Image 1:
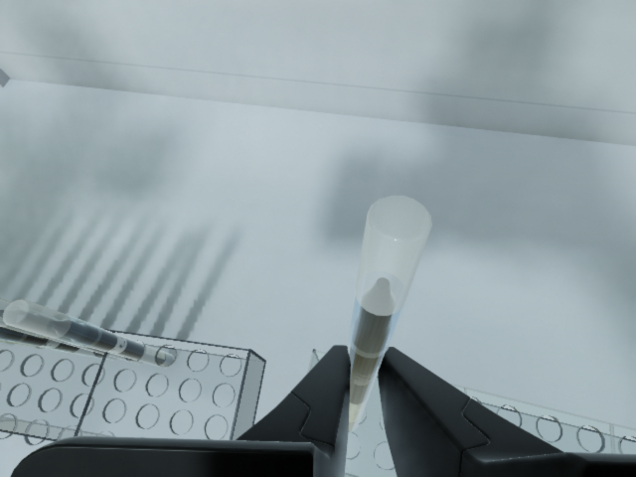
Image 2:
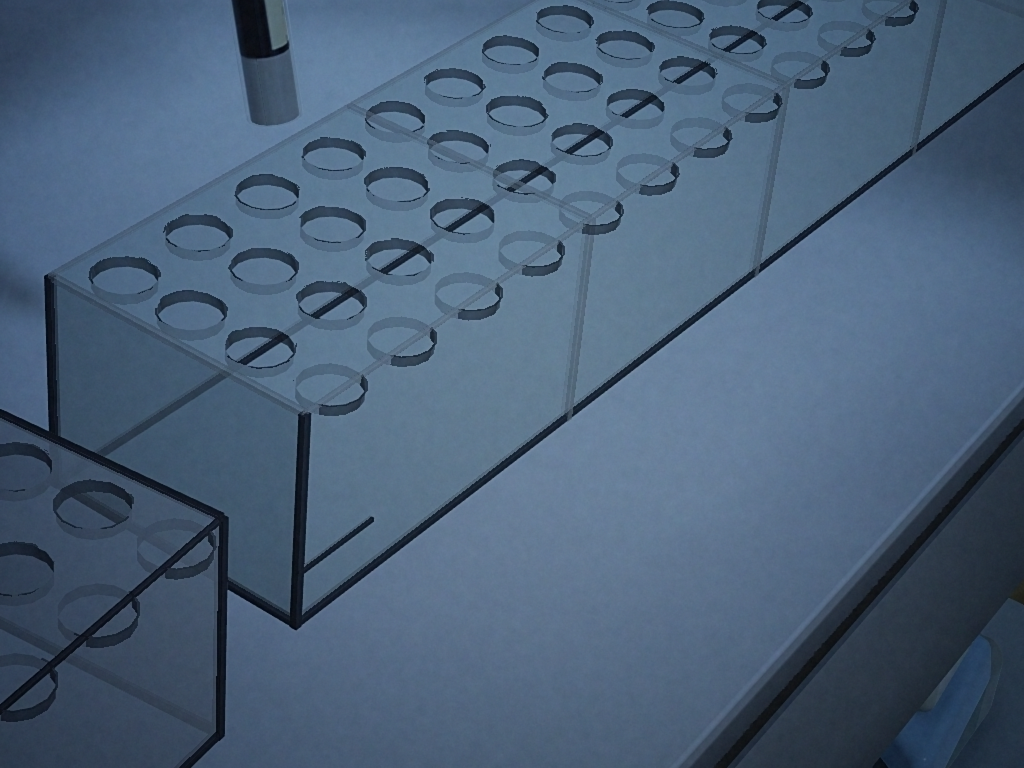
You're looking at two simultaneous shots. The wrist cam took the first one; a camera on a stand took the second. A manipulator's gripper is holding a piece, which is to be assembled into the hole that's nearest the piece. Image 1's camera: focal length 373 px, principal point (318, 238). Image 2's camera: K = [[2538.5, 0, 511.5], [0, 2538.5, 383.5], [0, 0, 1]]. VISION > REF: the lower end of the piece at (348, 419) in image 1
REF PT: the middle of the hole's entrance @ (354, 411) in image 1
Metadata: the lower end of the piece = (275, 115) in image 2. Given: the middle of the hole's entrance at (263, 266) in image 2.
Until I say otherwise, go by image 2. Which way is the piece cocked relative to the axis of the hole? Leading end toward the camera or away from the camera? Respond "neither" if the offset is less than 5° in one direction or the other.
Toward
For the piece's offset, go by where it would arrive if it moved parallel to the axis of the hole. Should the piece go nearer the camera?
No
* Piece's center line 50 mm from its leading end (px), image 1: (357, 383)
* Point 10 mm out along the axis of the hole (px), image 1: (355, 411)
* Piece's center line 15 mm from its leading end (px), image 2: (261, 31)
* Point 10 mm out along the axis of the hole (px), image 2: (264, 219)
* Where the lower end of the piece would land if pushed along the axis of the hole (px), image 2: (271, 281)
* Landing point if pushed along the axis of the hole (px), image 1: (348, 418)
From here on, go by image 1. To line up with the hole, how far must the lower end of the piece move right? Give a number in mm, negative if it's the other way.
+3.3
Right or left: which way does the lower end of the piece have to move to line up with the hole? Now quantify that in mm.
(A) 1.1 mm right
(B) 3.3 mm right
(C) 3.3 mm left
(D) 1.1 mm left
B
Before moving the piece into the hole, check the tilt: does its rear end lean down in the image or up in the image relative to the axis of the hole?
Up
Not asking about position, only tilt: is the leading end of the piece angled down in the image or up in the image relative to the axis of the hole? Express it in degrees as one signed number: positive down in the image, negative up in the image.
+12.3
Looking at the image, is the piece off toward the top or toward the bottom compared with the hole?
It's off toward the bottom of the image.
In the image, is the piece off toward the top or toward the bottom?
Bottom
